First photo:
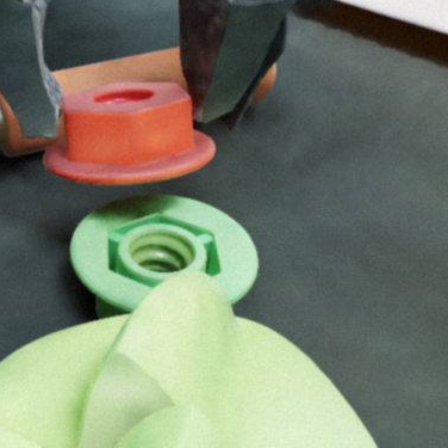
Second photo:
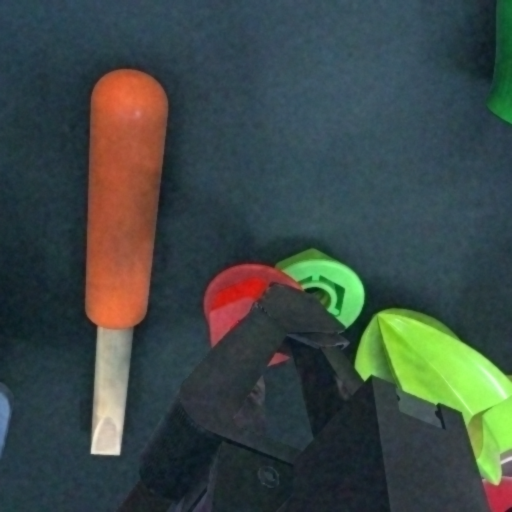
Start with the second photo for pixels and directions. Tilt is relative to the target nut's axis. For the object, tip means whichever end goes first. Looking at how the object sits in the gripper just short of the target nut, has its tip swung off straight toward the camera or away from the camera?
Its tip has swung 7° away from the camera.
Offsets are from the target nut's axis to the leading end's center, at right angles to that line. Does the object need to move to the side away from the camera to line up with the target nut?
Yes
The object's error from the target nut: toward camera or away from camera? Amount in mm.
Toward camera, 7.8 mm.
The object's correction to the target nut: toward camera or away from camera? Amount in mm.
Away from camera, 7.8 mm.
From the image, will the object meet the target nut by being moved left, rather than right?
No
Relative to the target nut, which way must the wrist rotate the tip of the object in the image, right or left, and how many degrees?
Left, 15 degrees
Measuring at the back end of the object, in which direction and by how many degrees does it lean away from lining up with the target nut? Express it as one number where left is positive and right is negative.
+15°
